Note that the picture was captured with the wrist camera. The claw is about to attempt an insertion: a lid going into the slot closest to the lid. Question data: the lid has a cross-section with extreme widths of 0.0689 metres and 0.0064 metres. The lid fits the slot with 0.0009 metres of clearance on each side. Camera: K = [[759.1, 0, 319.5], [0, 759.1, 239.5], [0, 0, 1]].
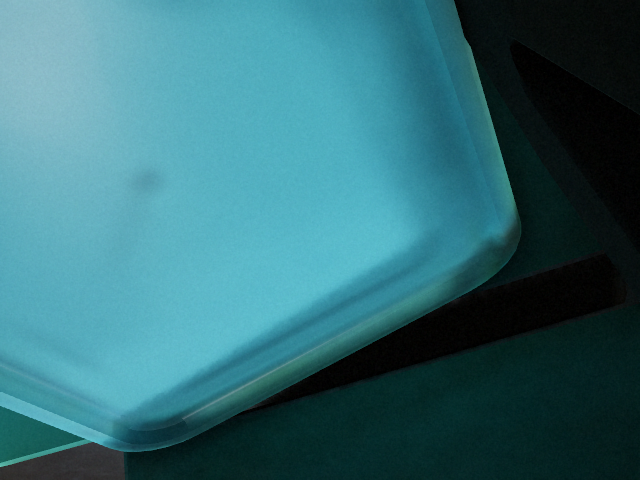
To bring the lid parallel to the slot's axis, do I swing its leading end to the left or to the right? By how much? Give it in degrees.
1° left
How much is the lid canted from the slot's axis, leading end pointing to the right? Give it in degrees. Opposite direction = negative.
1
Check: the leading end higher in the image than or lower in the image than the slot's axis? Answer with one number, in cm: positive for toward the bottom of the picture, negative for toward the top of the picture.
0.0
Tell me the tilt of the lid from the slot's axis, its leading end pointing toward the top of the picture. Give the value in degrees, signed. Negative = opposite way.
-3
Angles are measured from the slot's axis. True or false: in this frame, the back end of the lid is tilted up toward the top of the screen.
True
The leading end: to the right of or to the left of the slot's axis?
Left
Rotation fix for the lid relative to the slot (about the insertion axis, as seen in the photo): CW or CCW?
CW
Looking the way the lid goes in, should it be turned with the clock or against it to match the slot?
With it
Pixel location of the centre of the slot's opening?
(391, 344)
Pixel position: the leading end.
(326, 349)
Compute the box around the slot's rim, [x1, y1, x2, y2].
[186, 252, 625, 424]
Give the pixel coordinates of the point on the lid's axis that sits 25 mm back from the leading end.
(259, 285)
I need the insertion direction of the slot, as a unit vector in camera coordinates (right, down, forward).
[0.33, 0.41, 0.85]
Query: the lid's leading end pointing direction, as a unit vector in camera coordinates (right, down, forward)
[0.35, 0.45, 0.82]
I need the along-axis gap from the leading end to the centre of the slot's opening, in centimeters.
0.2
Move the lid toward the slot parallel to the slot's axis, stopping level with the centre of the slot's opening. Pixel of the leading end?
(331, 353)
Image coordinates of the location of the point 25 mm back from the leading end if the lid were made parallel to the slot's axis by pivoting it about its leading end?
(263, 292)
